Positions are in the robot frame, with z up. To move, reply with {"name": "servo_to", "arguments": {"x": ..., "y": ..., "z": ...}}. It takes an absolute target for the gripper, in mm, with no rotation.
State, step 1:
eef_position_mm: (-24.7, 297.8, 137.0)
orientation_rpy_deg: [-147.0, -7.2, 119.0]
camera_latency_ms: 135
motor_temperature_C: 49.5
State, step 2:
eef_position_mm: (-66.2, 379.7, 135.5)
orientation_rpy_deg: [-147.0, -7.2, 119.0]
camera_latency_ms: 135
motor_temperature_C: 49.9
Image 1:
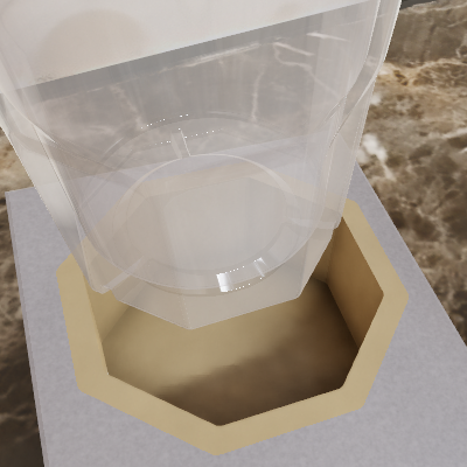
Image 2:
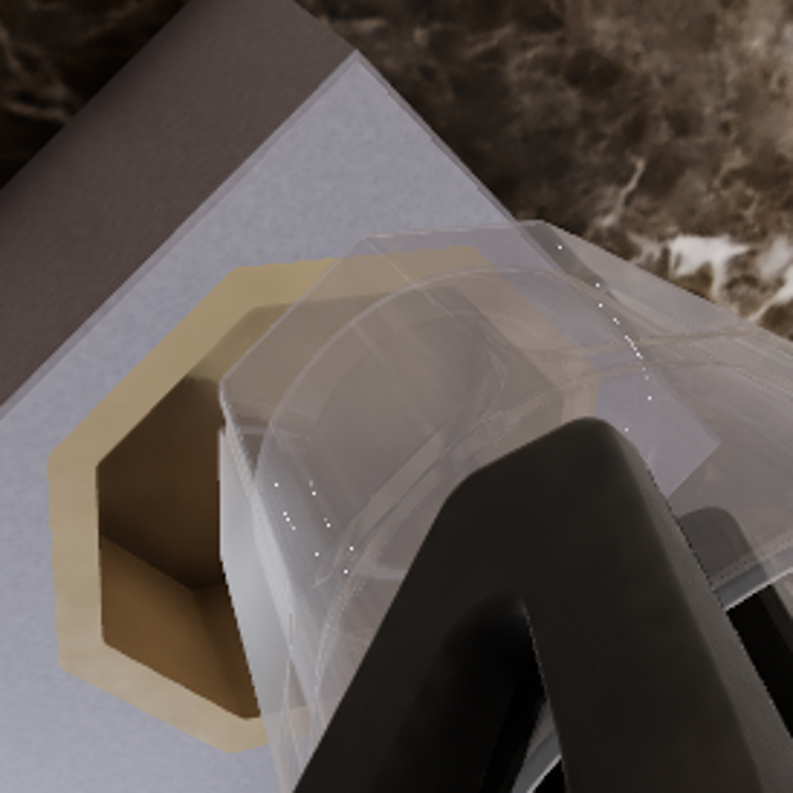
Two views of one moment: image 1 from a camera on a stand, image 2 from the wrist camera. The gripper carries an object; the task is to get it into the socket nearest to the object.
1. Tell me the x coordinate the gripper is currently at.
-66.2 mm

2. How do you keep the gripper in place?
{"name": "servo_to", "arguments": {"x": -66.2, "y": 379.7, "z": 135.5}}

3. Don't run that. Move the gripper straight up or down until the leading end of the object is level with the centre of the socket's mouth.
{"name": "servo_to", "arguments": {"x": -66.2, "y": 379.7, "z": 130.5}}
